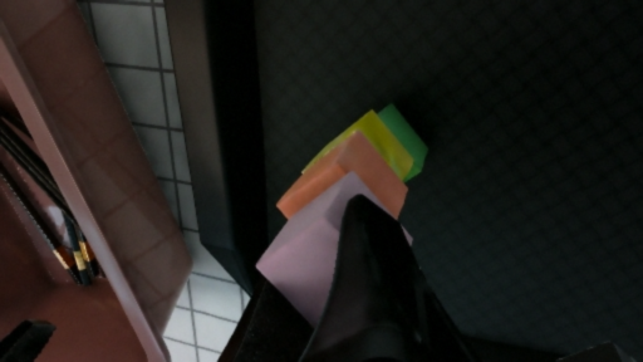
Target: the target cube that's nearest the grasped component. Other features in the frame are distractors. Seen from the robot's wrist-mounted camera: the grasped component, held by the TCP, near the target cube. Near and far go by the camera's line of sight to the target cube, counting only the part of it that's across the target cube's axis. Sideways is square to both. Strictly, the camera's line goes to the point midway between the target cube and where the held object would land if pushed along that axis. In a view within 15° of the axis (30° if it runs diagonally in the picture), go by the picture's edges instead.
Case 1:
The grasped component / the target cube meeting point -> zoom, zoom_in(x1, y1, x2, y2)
zoom_in(220, 92, 490, 362)
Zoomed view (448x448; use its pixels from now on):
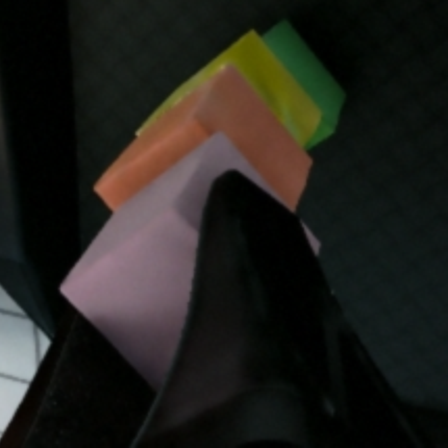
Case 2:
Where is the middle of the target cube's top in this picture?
(187, 208)
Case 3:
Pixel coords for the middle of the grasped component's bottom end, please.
(216, 224)
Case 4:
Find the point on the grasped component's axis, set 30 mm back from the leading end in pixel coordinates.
(177, 302)
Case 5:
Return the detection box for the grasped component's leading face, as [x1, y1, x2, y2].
[117, 128, 322, 309]
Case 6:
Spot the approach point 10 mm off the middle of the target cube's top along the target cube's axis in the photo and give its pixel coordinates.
(173, 230)
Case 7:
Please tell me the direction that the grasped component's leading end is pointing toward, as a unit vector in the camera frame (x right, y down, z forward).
[0.30, -0.42, 0.86]
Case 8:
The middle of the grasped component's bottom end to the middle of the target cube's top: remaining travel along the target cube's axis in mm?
2.6 mm
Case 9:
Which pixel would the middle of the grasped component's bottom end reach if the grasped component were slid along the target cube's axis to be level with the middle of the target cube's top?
(219, 218)
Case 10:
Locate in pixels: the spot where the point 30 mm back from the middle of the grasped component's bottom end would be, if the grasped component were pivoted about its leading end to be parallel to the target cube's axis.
(175, 300)
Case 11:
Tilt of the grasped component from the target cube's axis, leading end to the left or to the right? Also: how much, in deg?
left, 1°
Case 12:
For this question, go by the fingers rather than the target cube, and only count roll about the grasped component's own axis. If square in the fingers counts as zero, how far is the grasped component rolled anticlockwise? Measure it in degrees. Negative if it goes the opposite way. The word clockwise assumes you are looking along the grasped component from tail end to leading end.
0
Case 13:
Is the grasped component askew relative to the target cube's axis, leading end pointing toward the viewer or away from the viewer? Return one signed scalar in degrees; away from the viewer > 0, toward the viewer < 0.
0
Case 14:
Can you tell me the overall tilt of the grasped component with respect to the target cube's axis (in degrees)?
1°
